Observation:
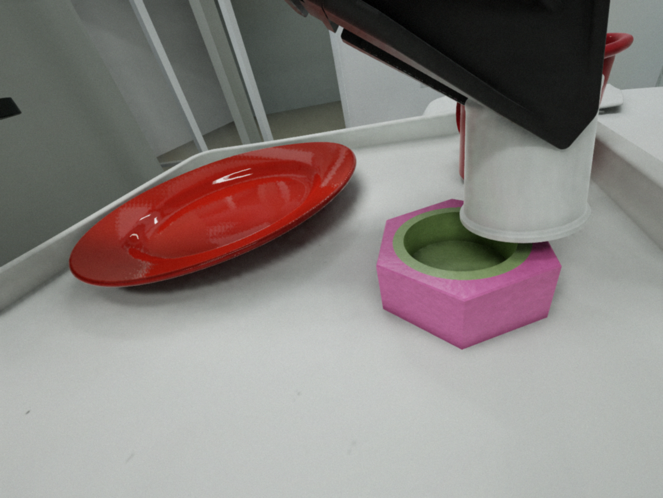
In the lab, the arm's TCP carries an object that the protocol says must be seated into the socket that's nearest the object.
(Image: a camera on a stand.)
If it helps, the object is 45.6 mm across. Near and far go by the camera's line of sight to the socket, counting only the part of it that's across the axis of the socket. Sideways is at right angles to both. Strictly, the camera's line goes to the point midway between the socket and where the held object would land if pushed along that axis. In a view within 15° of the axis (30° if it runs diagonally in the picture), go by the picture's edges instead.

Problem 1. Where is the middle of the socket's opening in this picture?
(456, 237)

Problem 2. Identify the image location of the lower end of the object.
(518, 214)

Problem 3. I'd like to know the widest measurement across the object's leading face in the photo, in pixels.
130 px

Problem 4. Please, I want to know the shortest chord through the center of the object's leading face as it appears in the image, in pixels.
53 px

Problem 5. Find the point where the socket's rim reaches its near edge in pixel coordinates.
(449, 270)

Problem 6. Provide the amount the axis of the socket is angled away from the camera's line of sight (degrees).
56°

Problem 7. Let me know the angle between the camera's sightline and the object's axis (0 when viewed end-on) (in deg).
62°

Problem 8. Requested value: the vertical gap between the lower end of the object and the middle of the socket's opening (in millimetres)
8 mm

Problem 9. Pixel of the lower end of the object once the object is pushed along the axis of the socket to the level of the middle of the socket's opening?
(516, 230)

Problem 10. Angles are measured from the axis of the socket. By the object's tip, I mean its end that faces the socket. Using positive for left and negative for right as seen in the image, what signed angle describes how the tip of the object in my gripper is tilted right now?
-4°

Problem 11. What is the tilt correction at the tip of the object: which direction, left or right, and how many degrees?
Left, 4°

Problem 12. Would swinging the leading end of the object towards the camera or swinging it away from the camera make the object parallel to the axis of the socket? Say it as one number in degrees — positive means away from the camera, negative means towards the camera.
1

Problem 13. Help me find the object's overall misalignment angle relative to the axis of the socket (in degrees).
4°
